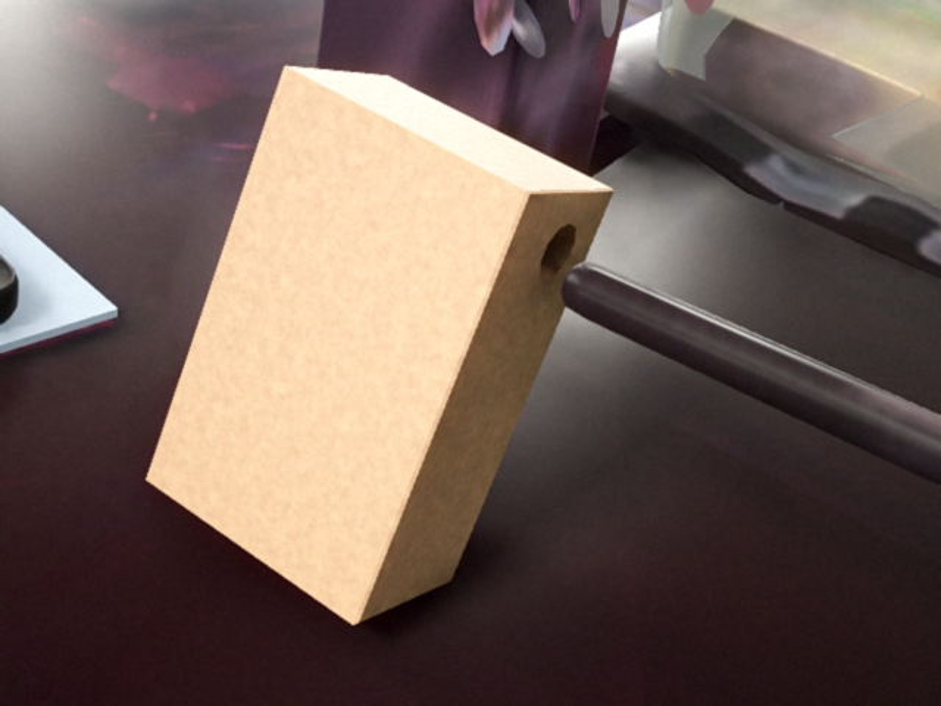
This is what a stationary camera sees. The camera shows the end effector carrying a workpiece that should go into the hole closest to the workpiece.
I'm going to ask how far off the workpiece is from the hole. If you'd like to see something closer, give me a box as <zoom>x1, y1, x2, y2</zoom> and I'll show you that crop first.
<zoom>460, 130, 720, 390</zoom>
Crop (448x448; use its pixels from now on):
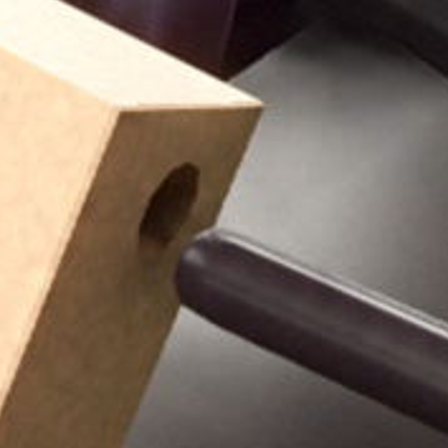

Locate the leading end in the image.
(197, 265)

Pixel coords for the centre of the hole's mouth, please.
(168, 210)

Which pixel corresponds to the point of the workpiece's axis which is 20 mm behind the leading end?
(374, 346)

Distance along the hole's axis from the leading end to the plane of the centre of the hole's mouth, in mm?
5.4 mm

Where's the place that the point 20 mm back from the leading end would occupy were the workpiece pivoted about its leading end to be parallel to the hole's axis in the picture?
(381, 364)

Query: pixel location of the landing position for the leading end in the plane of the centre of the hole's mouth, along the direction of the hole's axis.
(149, 239)

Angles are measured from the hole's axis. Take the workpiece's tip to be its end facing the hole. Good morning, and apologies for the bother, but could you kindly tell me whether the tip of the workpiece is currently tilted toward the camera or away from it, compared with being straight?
Away

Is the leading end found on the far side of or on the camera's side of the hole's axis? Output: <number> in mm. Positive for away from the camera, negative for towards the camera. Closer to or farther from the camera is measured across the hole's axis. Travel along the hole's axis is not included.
-0.6

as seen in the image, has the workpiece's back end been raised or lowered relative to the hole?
it's been raised.

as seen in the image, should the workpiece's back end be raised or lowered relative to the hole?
it should be lowered.
